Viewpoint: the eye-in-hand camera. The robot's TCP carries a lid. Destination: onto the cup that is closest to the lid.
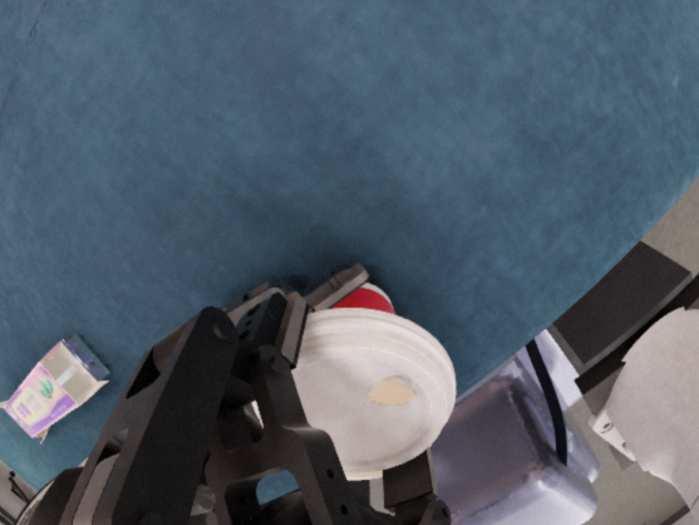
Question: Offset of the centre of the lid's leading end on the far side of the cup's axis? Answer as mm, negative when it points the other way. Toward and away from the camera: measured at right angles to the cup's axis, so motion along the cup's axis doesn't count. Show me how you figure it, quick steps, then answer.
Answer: Leading end at (352, 395), cup at (352, 435)
Gap along the axis ≈ 5.3 mm
Pushed straight on, it lands at (352, 386)
Its miss has a component of 48.6 px to the near side
Scale that way ≈ 1.56 px/mm
Offset = 48.6 / 1.56 = 31.2 mm
=> -31.2
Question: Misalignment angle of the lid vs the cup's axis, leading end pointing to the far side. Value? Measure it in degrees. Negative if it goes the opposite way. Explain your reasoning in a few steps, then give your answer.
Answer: If it were straight, the lid would be seen about 43° from end-on
It's seen about 44° from end-on
Its tail end leans 44 - 43 = 1° to the far side, so its leading end points to the near side
=> -1
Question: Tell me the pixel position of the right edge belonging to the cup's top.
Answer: (437, 435)
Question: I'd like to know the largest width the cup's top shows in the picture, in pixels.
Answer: 169 px
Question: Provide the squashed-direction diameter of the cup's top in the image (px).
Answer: 109 px
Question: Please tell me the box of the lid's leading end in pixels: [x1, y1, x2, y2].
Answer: [250, 308, 455, 455]
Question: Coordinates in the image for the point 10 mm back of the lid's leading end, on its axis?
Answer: (351, 413)
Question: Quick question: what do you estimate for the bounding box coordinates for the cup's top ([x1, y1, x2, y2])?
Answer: [268, 371, 436, 481]
